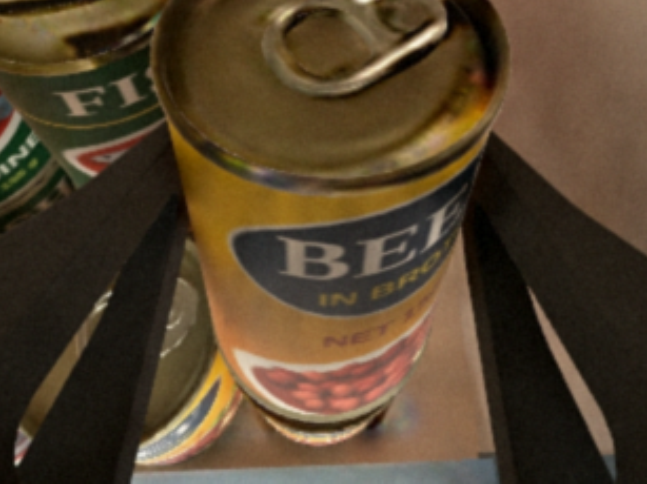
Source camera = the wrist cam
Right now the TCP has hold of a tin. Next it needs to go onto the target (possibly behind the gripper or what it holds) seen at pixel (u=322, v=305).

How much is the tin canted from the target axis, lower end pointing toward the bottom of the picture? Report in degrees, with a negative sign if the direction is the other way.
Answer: 12
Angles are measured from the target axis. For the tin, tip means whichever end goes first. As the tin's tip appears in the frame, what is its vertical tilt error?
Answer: Tip tilted down
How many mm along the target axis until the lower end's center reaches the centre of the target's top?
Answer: Can't tell exactly from nearly end-on: probably 4 to 22 mm. A side view would help.
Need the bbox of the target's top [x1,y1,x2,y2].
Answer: [218, 201, 423, 433]
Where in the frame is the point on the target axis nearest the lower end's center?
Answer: (322, 291)
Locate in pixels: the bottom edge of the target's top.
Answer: (319, 434)
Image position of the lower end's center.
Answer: (322, 291)
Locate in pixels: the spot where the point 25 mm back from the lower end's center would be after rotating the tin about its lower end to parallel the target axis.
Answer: (324, 262)
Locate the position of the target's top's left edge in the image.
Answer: (217, 304)
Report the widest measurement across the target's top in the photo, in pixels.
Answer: 233 px
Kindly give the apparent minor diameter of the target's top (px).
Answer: 205 px
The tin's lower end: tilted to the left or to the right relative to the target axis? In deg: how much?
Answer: 0°
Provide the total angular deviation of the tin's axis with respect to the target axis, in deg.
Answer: 12°
